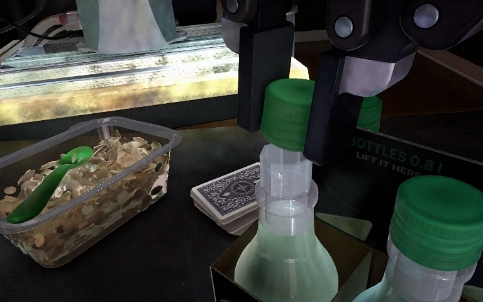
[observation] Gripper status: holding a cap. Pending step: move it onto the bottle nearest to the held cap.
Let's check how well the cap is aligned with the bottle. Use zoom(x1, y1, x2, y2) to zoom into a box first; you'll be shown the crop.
zoom(220, 70, 340, 190)
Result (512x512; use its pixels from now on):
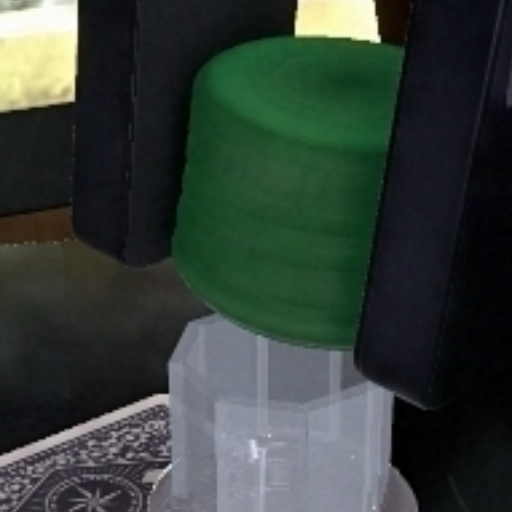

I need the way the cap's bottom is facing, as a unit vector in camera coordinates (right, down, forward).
[-0.06, 0.84, 0.53]

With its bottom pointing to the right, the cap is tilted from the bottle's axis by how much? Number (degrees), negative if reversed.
-7

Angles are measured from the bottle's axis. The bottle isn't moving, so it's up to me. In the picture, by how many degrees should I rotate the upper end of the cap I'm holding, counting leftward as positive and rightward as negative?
7°

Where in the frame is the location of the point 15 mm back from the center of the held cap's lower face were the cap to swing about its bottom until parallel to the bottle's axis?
x=321, y=117

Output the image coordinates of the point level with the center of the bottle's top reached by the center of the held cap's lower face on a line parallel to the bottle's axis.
x=316, y=352

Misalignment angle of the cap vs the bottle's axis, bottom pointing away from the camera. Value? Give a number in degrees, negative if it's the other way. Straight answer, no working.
2

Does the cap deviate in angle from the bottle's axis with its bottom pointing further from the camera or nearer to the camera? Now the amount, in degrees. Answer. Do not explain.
Further, 2°

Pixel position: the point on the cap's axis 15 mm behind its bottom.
x=343, y=120

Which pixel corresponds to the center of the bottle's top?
x=283, y=353

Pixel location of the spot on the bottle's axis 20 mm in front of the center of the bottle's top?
x=284, y=141

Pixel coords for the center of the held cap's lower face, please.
x=317, y=281
